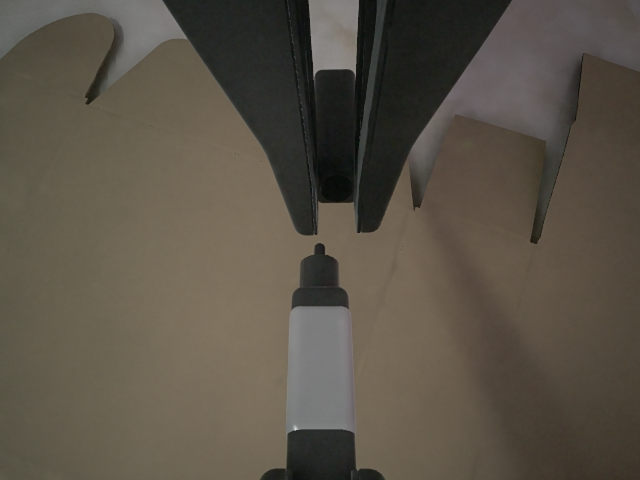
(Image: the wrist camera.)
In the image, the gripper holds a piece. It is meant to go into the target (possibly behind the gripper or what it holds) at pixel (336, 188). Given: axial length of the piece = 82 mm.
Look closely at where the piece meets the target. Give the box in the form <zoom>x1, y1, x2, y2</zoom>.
<zoom>90, 50, 440, 400</zoom>
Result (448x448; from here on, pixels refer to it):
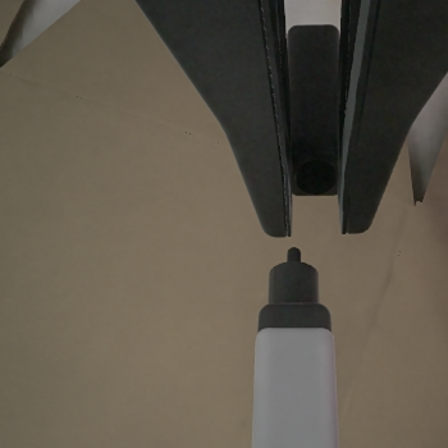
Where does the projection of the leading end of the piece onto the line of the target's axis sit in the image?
[317, 258]
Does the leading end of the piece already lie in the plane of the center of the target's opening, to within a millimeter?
No
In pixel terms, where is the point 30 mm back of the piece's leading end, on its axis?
[294, 388]
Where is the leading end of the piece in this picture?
[293, 248]
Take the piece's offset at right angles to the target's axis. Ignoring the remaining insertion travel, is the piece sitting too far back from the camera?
No.
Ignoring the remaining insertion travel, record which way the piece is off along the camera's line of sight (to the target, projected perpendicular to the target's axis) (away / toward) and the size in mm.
Toward, 3.7 mm
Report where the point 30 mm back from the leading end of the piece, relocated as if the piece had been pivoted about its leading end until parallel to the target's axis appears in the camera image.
[293, 397]
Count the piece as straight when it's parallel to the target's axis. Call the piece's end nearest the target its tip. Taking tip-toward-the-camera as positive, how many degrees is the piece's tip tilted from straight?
-7 degrees
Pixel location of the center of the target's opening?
[315, 177]
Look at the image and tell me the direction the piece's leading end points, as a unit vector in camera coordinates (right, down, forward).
[-0.01, -0.77, 0.64]
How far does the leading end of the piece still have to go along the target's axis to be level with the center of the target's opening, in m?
0.0202 m
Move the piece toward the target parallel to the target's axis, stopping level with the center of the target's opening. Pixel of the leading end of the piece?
[293, 166]
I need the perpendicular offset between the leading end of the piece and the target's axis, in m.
0.0059 m
